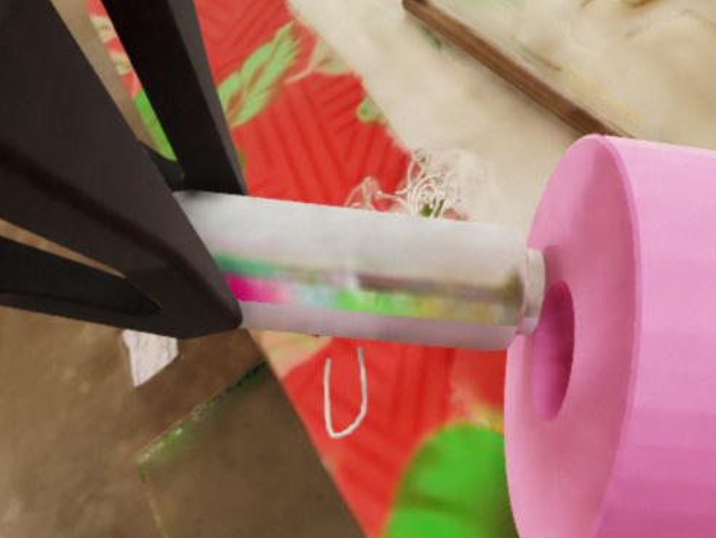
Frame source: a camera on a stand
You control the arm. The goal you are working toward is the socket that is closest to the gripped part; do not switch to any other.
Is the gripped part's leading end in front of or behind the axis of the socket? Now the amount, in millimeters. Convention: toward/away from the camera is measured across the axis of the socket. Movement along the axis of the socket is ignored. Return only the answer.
10.6 mm behind

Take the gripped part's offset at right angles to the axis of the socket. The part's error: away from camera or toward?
Away from the camera.

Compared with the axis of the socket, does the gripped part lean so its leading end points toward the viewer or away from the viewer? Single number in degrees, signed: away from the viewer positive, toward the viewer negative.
-0.2

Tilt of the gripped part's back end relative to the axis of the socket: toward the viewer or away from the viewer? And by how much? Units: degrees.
0.2 degrees away

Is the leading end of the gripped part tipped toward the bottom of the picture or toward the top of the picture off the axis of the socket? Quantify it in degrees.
0.5 degrees up

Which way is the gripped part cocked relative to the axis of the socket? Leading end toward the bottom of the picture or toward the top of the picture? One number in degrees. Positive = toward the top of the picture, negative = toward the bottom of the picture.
0.5
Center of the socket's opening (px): (551, 351)
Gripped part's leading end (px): (533, 292)
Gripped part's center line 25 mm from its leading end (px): (412, 280)
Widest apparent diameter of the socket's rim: 145 px
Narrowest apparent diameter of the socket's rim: 40 px
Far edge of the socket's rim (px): (533, 346)
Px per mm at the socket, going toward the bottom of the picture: 5.2
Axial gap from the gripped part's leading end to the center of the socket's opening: 2.3 mm
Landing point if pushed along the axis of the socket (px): (543, 294)
